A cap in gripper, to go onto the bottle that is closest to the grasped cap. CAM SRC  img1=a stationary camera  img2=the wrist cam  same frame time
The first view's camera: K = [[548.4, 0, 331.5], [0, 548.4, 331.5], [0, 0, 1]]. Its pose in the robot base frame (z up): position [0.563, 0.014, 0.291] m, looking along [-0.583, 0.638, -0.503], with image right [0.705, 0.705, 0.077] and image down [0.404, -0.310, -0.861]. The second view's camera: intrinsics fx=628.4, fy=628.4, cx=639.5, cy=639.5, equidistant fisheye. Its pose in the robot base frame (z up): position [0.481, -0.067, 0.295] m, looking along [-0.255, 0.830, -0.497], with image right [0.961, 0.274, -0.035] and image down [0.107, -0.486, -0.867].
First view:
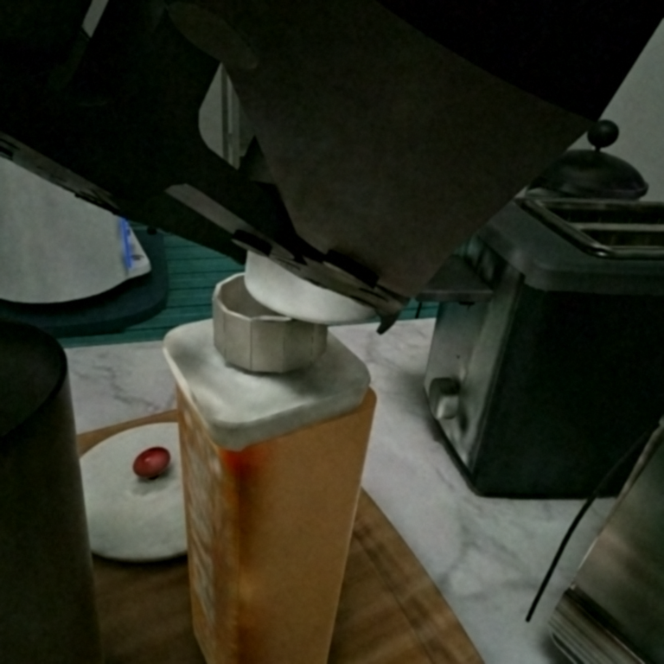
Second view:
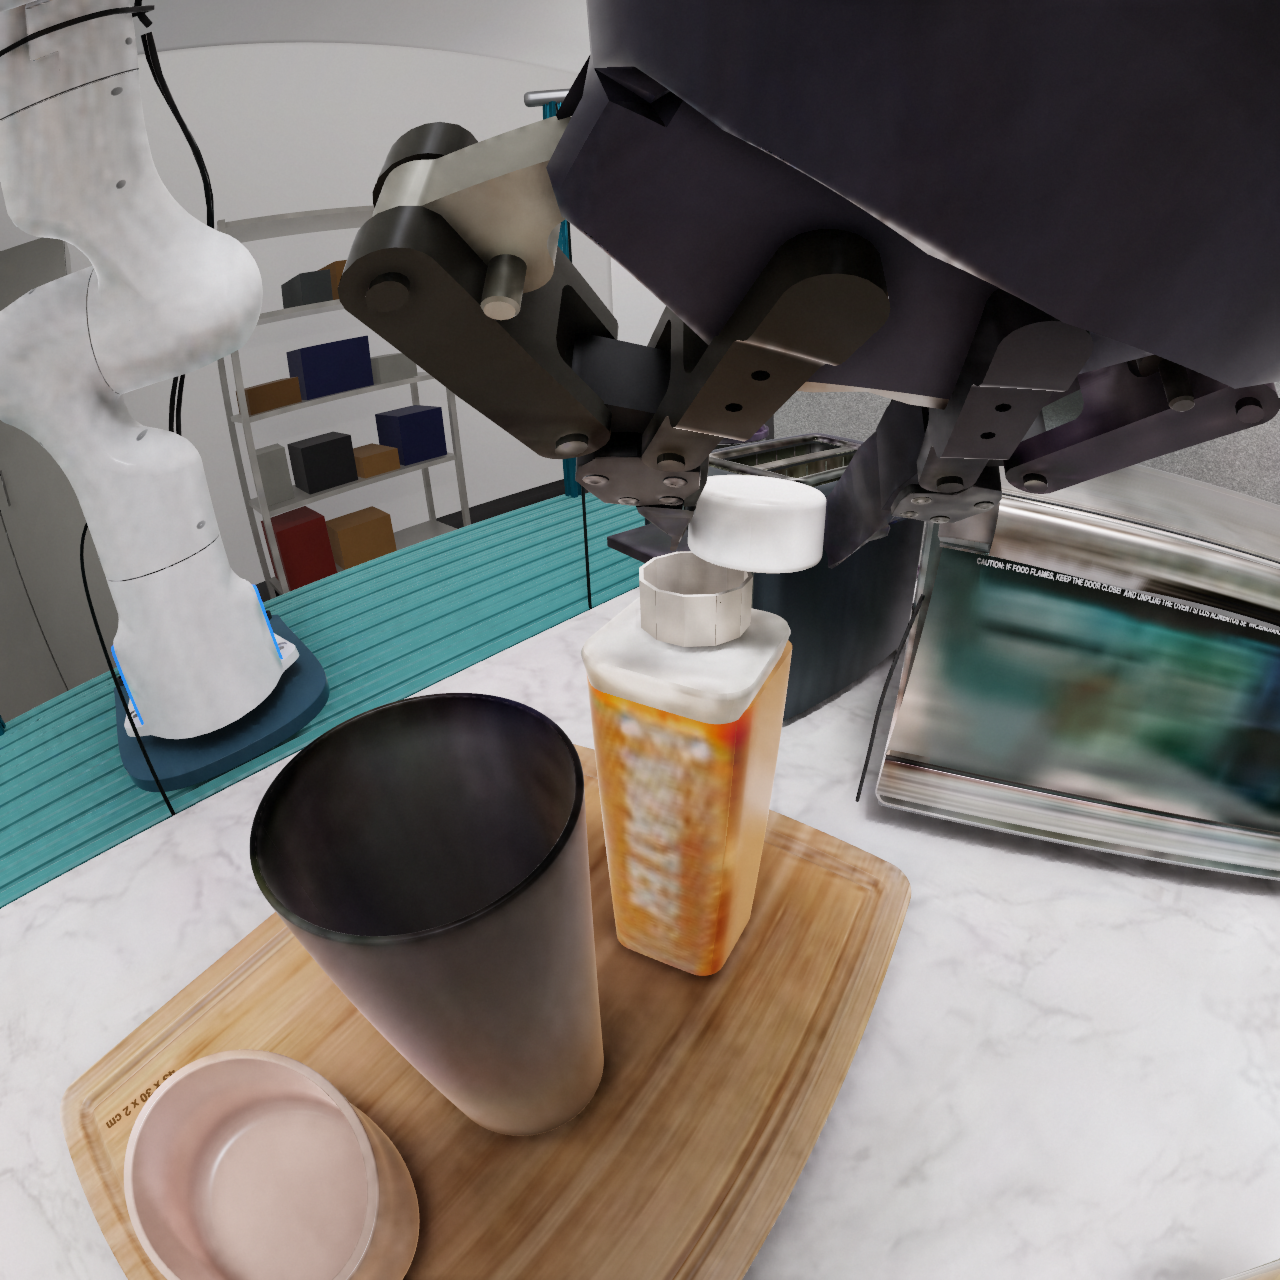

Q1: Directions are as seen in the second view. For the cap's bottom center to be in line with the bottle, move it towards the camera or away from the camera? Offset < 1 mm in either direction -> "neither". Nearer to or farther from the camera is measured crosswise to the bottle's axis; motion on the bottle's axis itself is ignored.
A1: Away
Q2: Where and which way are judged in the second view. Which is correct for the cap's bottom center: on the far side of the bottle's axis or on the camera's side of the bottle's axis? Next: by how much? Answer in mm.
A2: 1.4 mm to the camera's side
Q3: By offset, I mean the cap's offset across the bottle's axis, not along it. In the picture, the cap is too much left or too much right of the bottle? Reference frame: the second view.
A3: Too much right
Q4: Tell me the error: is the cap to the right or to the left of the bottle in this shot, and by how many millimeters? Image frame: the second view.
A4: To the right, 18.7 millimeters
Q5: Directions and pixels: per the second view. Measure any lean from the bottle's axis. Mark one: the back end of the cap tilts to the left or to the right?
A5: right
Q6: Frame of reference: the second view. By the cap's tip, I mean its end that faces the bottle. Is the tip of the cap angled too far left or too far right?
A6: Too far left
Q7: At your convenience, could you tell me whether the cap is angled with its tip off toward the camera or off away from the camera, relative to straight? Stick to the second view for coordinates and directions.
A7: Toward
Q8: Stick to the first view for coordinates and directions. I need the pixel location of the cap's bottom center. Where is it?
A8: (318, 291)
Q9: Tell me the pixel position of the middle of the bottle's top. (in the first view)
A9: (272, 294)
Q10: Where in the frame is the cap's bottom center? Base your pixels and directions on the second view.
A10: (754, 551)
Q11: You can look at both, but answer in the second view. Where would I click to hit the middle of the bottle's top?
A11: (695, 572)
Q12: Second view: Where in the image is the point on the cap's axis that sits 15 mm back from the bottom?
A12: (758, 505)
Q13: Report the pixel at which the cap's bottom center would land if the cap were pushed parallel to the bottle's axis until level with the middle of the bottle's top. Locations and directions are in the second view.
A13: (753, 575)
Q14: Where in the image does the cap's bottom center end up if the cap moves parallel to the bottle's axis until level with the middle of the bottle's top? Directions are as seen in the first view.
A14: (316, 316)
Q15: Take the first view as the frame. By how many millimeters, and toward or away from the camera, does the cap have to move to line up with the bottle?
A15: 12.8 mm away from the camera.
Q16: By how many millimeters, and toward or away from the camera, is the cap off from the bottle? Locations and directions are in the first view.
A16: 12.8 mm toward the camera.
